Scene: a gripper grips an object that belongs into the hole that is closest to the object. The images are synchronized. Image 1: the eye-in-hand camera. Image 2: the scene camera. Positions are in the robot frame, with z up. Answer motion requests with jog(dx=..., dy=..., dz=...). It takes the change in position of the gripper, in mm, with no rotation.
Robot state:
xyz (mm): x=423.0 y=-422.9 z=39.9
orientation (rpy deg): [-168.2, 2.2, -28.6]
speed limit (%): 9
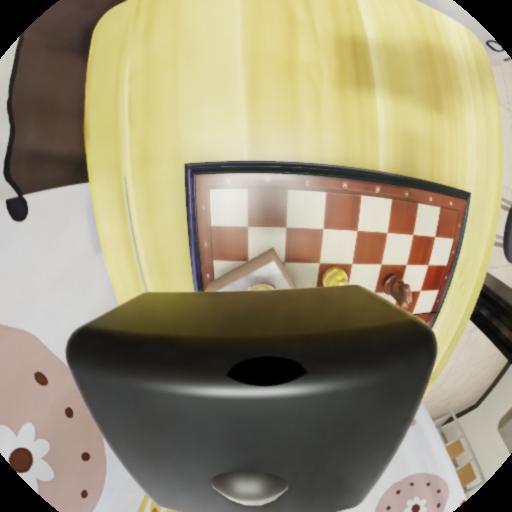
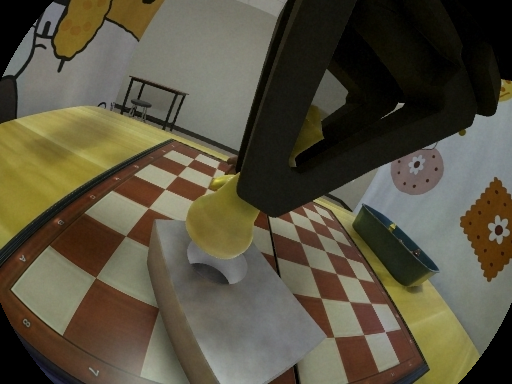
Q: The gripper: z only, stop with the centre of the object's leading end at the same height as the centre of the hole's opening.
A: jog(dx=0.0, dy=0.0, dz=-11.5)

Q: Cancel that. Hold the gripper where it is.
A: jog(dx=0.0, dy=0.0, dz=0.0)
